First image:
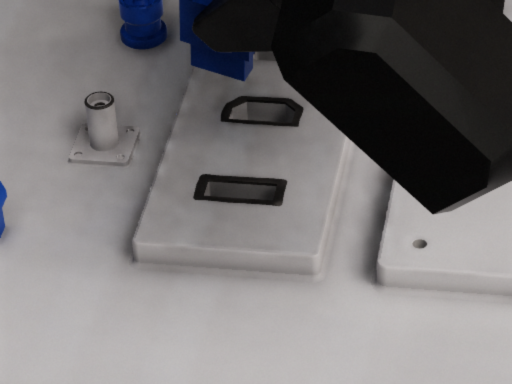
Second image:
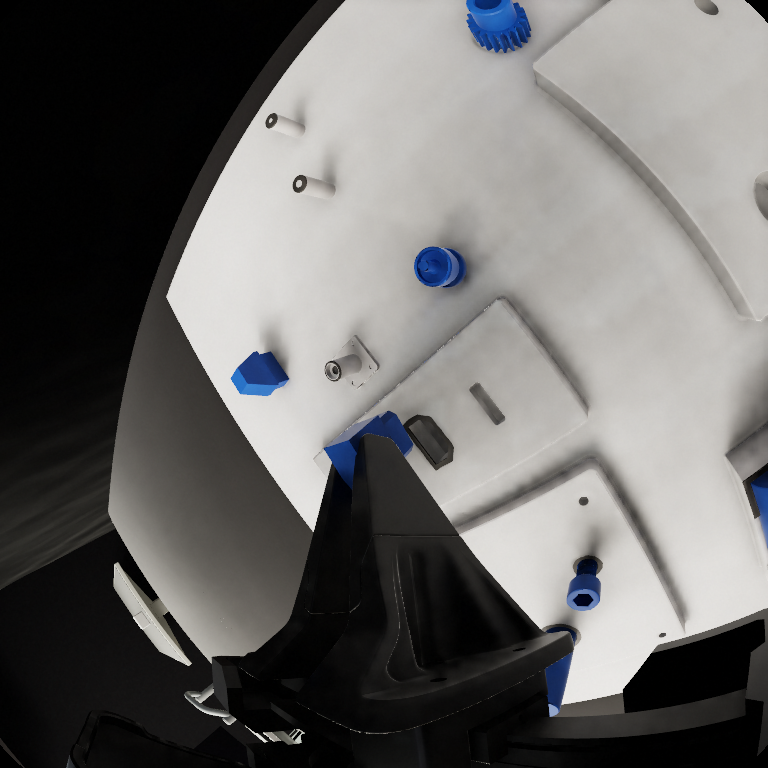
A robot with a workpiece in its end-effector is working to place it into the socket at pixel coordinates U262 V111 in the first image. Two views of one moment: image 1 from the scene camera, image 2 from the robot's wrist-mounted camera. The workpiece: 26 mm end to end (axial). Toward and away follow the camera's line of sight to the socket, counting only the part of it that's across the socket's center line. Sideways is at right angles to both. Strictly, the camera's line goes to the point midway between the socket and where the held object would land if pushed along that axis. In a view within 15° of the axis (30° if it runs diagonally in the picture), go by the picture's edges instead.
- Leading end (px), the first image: (223,64)
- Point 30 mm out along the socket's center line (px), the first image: (256,22)
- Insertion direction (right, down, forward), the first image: [0.05, 0.79, 0.61]
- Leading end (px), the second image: (396,432)
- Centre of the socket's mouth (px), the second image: (429,440)
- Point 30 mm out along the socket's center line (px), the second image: (392,476)
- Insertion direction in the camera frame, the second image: [0.50, -0.25, 0.83]
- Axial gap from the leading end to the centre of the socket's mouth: 15.0 mm
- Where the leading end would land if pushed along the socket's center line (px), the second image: (414,418)
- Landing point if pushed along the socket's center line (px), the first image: (226,107)
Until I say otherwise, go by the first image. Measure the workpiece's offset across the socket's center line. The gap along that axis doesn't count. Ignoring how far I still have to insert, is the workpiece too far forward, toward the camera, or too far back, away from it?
It's too far back.
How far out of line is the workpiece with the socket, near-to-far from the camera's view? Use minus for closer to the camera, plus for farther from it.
+3.0 mm
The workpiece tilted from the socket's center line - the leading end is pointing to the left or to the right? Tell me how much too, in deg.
3.2° left
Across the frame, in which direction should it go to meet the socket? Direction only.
right
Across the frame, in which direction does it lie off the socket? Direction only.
left
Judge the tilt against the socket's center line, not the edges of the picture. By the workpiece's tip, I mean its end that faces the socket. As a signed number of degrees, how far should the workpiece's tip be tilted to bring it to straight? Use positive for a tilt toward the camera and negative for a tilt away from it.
+8.3°
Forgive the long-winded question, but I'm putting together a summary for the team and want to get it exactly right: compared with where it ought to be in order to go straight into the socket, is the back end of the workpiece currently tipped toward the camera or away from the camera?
Toward
